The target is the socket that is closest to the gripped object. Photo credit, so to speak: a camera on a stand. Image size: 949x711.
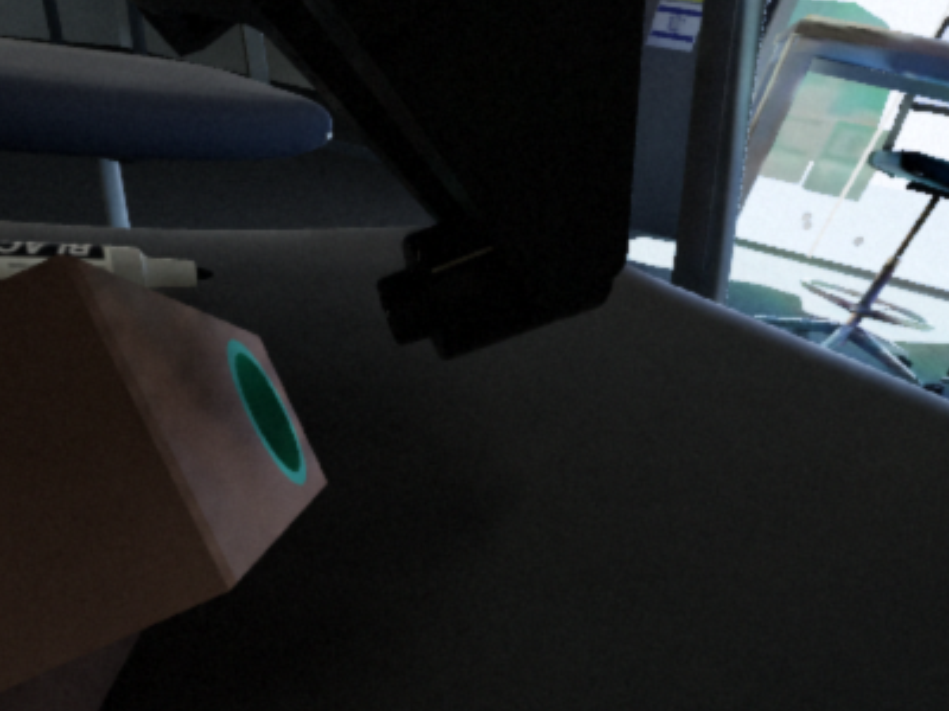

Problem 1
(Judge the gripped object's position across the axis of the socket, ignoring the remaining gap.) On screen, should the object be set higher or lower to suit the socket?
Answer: lower
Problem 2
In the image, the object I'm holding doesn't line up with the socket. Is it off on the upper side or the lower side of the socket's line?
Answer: upper
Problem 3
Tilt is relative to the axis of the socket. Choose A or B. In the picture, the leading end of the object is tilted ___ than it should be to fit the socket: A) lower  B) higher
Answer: B
